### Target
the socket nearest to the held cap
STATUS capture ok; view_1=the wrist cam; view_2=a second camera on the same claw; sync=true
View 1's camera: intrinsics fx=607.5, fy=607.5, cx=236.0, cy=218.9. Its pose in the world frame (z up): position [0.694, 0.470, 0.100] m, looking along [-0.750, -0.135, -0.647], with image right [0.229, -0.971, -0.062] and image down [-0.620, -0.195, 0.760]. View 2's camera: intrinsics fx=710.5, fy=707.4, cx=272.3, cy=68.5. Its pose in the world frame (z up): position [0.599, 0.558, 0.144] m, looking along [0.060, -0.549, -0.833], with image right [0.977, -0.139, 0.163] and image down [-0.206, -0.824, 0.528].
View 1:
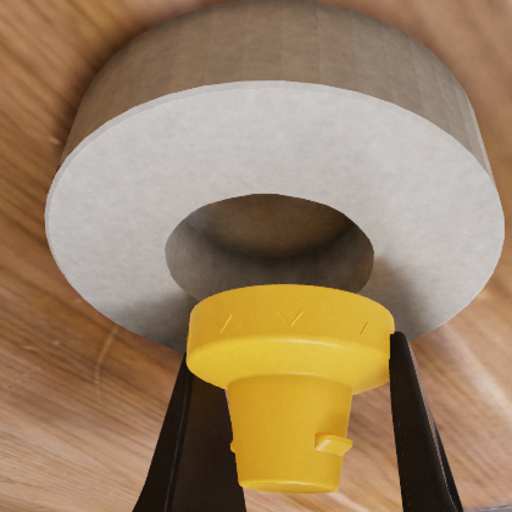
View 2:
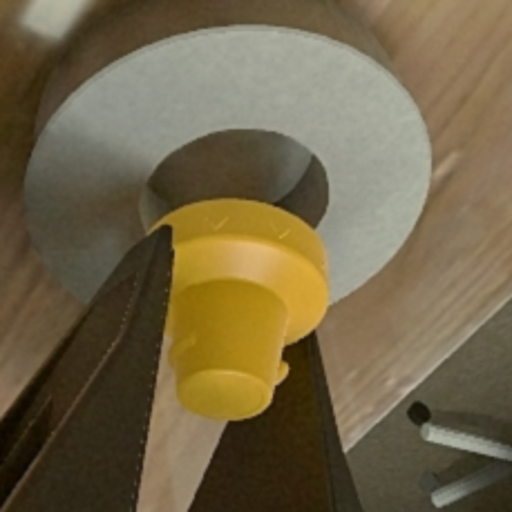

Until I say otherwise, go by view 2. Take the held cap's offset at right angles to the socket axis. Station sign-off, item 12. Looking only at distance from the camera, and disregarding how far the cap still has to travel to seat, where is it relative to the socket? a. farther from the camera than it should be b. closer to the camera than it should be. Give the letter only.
a
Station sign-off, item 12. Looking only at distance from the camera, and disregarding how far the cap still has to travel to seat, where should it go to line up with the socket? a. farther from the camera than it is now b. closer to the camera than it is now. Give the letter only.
b
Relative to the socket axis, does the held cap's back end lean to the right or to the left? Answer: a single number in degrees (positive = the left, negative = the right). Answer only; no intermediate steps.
11
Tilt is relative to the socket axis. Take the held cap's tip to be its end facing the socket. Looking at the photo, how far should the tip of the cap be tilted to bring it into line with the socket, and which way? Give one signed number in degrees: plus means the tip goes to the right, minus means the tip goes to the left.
-11°
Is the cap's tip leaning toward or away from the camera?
It's leaning toward the camera.
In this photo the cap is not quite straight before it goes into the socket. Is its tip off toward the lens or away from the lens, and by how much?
Toward the lens, 4°
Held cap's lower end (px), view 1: (290, 323)
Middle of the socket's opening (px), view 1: (268, 264)
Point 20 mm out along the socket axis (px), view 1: (265, 350)
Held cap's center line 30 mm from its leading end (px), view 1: (288, 485)
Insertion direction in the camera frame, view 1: [0.06, -0.76, 0.65]
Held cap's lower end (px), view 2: (234, 262)
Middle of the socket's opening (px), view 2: (236, 204)
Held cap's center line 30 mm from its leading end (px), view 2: (224, 394)
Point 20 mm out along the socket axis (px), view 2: (248, 272)
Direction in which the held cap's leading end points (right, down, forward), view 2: [0.02, -0.60, 0.80]
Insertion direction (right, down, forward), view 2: [-0.16, -0.53, 0.83]
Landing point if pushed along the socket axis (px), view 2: (228, 225)
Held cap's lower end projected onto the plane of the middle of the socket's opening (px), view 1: (290, 277)
